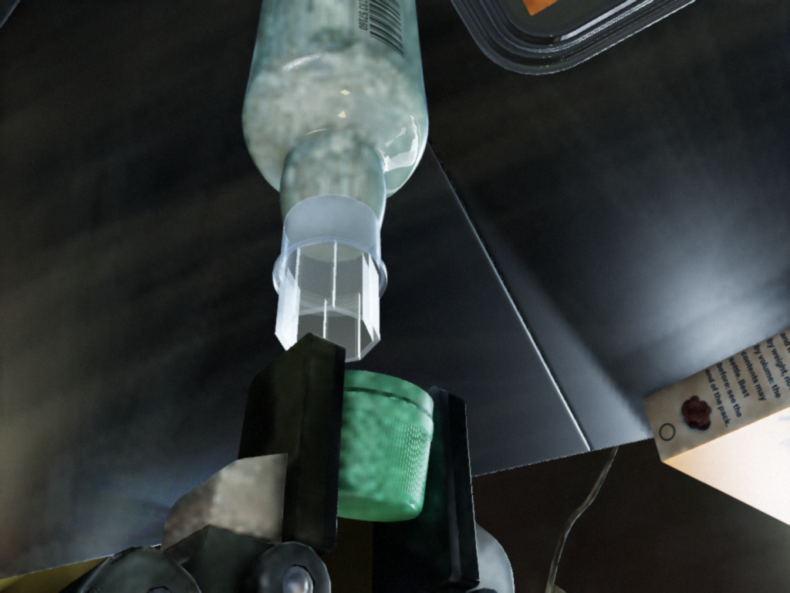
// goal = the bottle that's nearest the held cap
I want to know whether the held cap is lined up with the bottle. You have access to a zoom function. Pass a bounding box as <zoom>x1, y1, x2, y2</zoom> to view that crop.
<zoom>170, 210, 490, 530</zoom>
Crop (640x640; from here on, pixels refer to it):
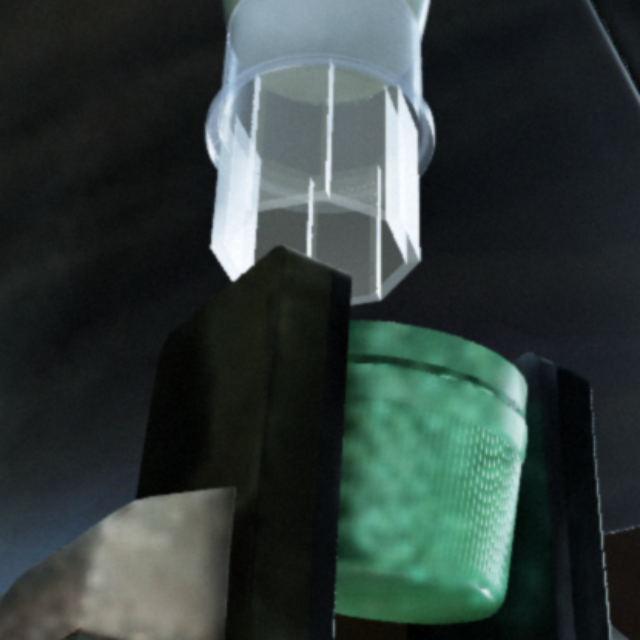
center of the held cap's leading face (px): (398, 372)
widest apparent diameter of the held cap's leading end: 259 px
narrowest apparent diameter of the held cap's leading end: 91 px
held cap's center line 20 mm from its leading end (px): (365, 582)
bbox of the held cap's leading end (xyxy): [271, 318, 527, 418]
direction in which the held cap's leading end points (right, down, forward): [0.13, -0.86, 0.48]
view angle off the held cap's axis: 70°
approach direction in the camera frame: [-0.03, -0.78, 0.63]
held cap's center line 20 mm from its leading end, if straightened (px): (400, 572)
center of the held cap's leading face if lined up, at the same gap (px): (312, 355)
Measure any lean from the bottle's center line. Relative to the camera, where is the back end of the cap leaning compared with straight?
Away from the camera
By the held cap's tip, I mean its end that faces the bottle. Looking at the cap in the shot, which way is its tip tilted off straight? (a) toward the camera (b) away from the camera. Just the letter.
a
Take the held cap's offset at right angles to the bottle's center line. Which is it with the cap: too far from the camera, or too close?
Too far from the camera, 3.0 mm.
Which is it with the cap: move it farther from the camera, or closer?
Move it closer to the camera, 3.0 mm.
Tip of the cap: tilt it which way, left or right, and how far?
9° to the left
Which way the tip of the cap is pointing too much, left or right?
It points too much to the right.
